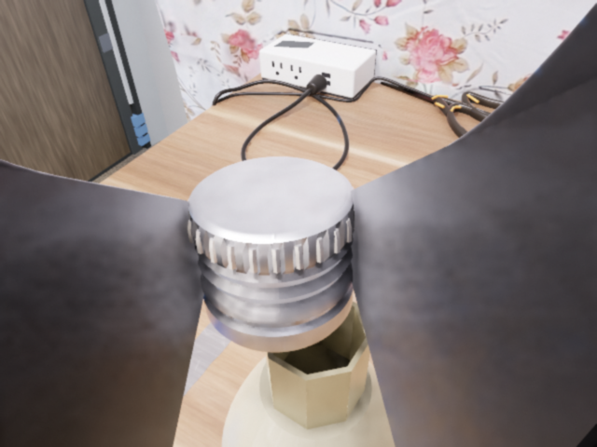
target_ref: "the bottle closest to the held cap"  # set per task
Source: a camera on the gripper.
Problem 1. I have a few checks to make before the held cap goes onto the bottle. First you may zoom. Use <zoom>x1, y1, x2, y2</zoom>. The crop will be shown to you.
<zoom>70, 87, 430, 447</zoom>
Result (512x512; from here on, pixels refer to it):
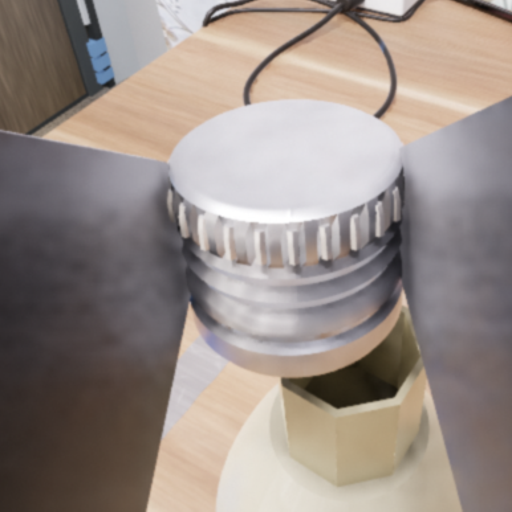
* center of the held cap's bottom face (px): [298, 300]
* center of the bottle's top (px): [349, 346]
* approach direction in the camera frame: [0.02, 0.75, 0.66]
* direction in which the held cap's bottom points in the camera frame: [0.04, 0.83, 0.56]
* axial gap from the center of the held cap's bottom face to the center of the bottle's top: 14 mm
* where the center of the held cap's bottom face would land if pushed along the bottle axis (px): [302, 351]
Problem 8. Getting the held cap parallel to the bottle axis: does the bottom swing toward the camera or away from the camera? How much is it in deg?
7° away
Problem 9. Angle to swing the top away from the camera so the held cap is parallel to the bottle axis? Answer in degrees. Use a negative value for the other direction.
-7
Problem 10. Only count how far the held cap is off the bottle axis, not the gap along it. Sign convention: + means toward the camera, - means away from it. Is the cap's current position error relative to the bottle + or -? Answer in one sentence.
The error is +.
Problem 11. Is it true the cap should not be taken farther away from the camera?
No
